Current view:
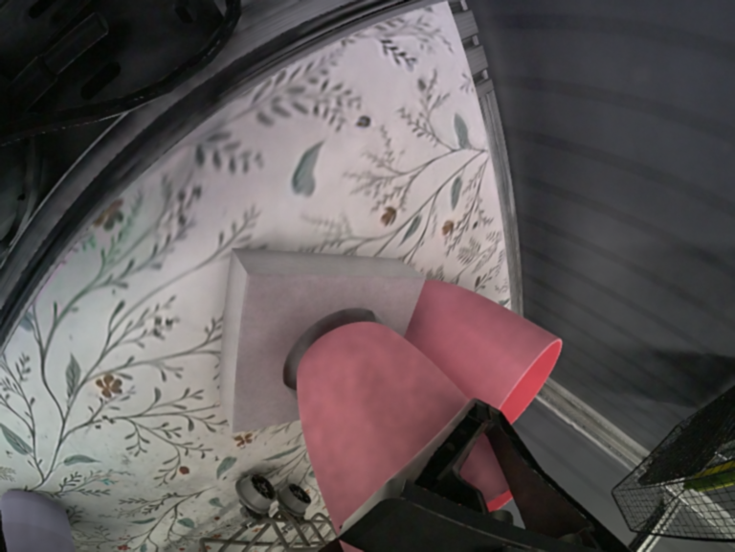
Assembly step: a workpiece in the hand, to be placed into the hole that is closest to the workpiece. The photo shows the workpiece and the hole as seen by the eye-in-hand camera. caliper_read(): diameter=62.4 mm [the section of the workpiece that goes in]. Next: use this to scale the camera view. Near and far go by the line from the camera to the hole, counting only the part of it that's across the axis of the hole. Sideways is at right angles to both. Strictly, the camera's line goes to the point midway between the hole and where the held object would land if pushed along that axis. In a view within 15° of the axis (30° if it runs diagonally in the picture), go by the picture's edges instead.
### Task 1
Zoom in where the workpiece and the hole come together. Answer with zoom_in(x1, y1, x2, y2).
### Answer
zoom_in(230, 262, 520, 552)
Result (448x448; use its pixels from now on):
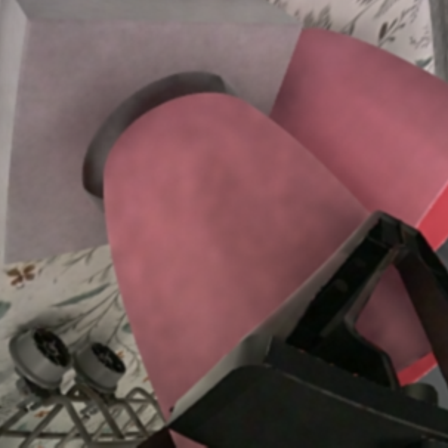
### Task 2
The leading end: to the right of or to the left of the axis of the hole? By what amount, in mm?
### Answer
Right, 3.3 mm
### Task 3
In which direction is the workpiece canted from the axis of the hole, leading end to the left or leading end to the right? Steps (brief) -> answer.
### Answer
Leading end at (182, 153)
50 mm back along its center line: (246, 267)
If it were straight, that would be at (272, 252)
The difference has a component of 29.5 px to the left
At about 3.41 px/mm, that's 29.5 / 3.41 = 8.7 mm
Its rear end leans asin(8.7 / 50) = 10° that way, so its leading end points to the right
=> Right
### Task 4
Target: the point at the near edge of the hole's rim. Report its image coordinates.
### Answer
(124, 100)
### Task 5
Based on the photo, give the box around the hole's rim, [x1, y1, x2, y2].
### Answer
[82, 71, 242, 218]
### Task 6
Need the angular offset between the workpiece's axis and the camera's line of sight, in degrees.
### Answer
51 degrees
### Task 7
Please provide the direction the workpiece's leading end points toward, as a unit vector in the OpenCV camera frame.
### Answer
[-0.41, -0.50, 0.77]
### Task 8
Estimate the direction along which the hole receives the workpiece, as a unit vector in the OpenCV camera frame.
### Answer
[-0.56, -0.42, 0.71]
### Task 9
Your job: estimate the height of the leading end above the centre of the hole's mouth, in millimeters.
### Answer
4.6 mm
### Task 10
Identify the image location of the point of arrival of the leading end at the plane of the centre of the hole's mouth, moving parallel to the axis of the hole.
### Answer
(175, 146)
